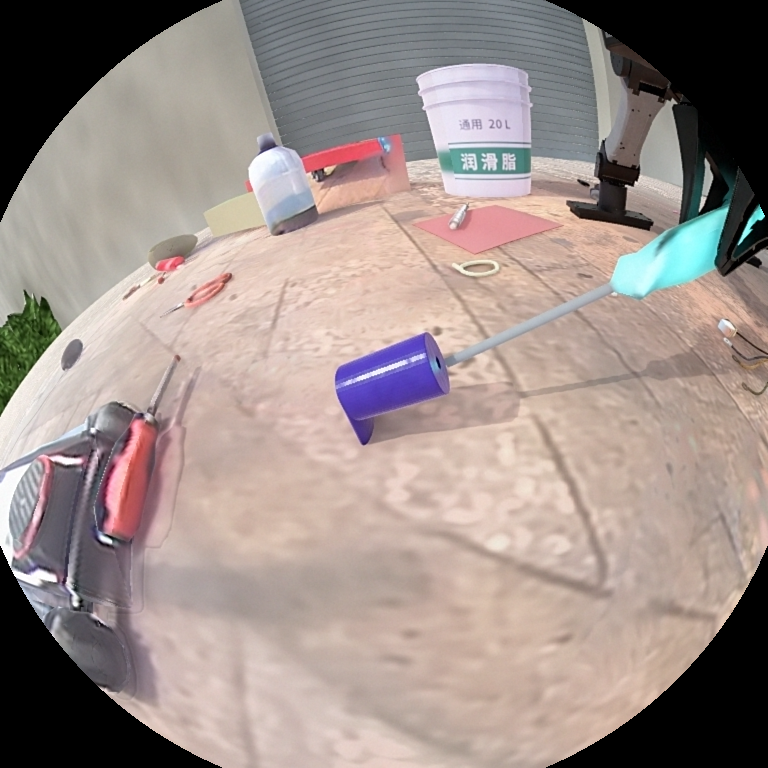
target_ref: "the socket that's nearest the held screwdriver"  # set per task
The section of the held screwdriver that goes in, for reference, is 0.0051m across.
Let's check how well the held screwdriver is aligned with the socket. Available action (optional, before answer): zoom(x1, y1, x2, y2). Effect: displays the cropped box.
zoom(410, 320, 510, 420)
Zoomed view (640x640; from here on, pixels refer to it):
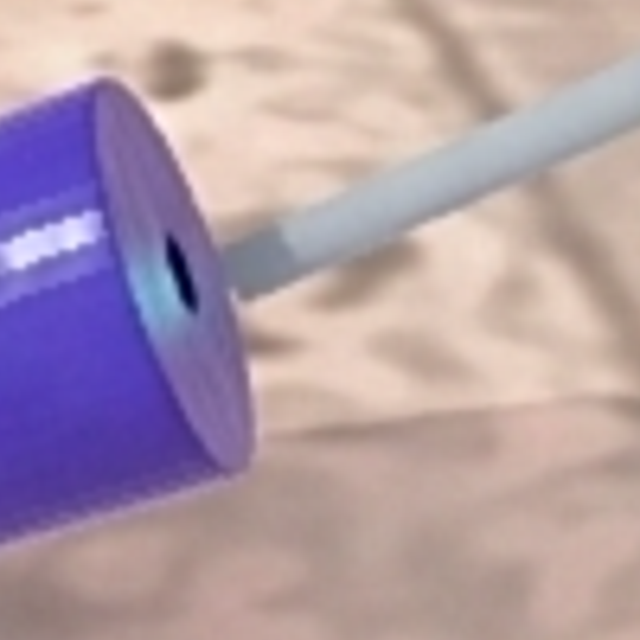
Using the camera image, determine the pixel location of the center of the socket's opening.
(180, 273)
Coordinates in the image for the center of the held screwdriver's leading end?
(234, 275)
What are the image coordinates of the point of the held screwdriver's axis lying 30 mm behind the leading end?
(569, 123)
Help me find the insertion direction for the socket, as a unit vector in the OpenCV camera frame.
[-0.86, 0.29, 0.41]
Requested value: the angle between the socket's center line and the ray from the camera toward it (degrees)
77°
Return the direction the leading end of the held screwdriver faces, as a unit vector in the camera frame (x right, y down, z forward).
[-0.79, 0.37, 0.49]
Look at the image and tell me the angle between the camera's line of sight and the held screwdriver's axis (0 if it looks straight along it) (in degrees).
74°
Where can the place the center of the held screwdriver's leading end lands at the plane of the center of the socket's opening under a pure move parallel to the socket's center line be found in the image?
(202, 286)
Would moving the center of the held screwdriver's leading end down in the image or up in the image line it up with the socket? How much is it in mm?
Up, 2 mm
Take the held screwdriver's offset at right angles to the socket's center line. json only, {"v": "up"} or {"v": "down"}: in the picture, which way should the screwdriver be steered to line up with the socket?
{"v": "up"}
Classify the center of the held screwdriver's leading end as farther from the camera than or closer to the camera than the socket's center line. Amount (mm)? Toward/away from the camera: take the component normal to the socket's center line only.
Can't tell exactly from this view: probably between 1 mm farther and 11 mm farther. A closer look or another angle would help.
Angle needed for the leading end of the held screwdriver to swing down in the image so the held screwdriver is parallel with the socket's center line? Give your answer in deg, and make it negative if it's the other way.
-5
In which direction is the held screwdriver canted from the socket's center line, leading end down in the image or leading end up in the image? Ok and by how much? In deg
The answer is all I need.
Down, 5°
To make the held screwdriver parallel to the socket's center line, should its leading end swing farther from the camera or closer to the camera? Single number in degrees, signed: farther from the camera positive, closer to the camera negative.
-5
